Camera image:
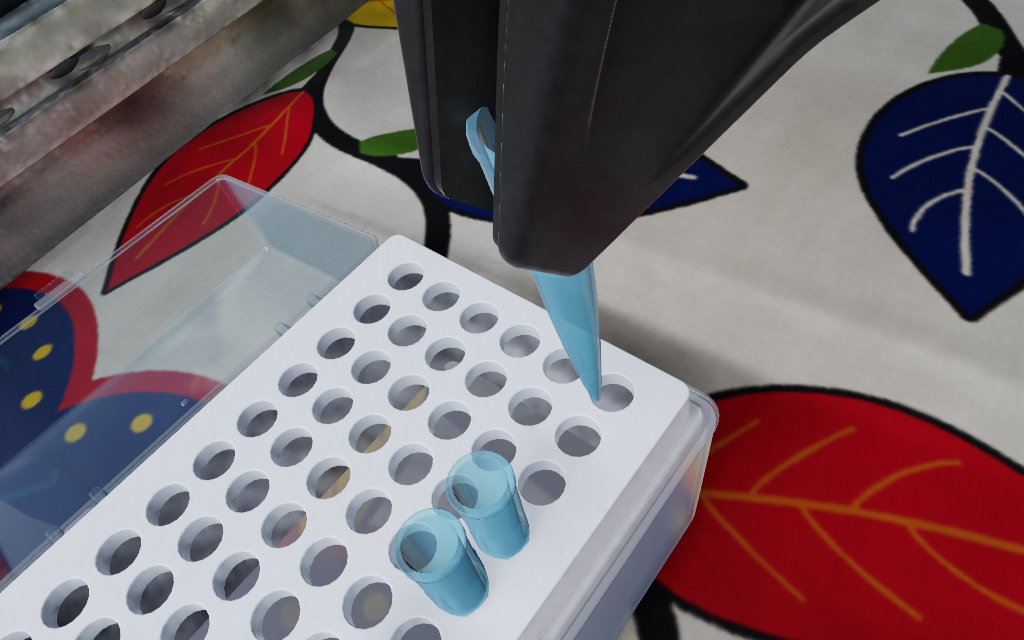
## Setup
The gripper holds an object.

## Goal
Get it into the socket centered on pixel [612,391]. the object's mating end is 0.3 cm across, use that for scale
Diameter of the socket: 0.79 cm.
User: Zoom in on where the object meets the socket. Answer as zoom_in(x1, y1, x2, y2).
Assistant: zoom_in(470, 260, 700, 490)
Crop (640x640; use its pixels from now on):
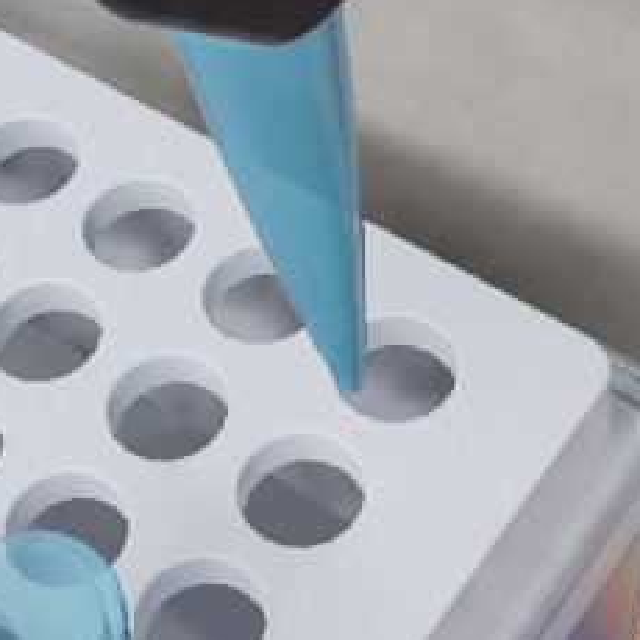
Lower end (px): (351, 383)
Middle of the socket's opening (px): (395, 366)
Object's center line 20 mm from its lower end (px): (321, 264)
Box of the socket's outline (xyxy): [333, 314, 457, 419]
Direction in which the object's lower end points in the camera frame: [0.19, 0.42, 0.89]
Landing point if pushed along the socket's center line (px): (354, 403)
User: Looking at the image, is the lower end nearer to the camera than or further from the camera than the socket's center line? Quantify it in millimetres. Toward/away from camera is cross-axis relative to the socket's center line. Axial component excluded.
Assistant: 3 mm nearer
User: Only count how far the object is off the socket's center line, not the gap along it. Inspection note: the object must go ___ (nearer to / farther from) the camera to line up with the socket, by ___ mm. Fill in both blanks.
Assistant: Farther from, 3 mm
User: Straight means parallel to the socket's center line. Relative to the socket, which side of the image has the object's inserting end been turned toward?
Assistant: Right
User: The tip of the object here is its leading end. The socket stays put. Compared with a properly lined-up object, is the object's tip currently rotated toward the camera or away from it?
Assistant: The tip is rotated 12° away from the camera.
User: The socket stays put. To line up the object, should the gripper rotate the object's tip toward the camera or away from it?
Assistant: Rotate the tip 12° toward the camera.
